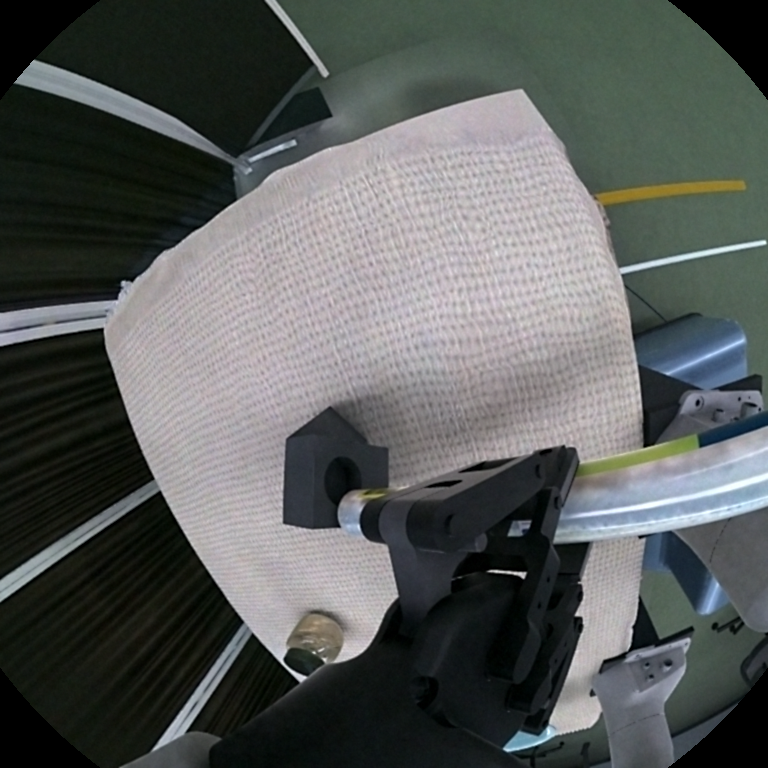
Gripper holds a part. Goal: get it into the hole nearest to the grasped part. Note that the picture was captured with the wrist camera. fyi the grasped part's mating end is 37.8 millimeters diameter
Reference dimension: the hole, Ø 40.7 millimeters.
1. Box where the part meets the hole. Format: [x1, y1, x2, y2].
[270, 420, 440, 590]
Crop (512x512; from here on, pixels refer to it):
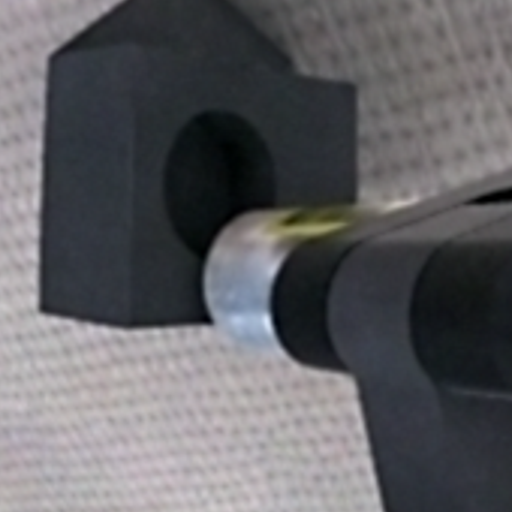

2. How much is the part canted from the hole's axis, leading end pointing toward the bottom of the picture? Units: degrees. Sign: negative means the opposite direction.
2

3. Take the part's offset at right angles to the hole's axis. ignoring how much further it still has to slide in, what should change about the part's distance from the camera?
make it closer

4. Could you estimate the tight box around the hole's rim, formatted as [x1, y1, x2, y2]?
[163, 109, 276, 263]

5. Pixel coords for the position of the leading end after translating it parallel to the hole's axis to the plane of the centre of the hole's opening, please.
(248, 280)

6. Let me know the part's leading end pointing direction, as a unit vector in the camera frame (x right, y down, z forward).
[-0.67, 0.27, 0.69]

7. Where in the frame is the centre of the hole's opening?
(222, 186)

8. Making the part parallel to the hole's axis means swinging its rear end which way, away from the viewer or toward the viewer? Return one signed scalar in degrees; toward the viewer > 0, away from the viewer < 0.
-8

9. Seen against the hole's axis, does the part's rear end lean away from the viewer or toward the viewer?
toward

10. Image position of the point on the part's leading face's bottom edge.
(261, 351)

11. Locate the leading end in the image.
(260, 281)
